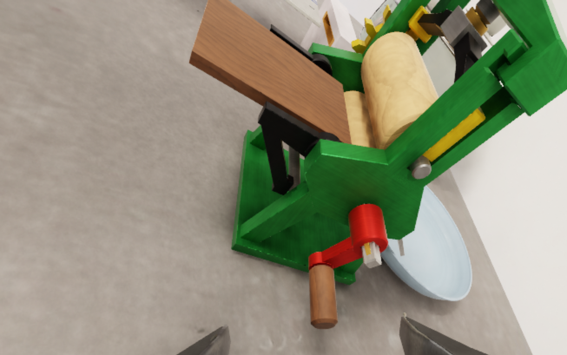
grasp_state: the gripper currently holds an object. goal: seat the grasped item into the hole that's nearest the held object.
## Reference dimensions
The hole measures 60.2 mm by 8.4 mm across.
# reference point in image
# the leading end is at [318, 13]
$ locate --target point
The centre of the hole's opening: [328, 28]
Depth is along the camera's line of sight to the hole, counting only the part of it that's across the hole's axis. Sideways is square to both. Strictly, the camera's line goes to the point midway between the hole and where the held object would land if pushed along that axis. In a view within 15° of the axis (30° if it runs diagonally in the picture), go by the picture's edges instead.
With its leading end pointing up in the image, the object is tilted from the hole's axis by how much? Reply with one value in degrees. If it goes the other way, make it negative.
+1
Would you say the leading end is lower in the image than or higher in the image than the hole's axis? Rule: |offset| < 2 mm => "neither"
higher
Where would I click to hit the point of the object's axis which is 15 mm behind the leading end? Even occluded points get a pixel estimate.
[308, 5]
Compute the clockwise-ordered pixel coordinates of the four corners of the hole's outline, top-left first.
[327, 13], [333, 38], [329, 45], [323, 20]
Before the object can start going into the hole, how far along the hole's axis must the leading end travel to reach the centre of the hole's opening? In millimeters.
18 mm
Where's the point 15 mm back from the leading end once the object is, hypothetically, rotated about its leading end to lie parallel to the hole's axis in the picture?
[308, 5]
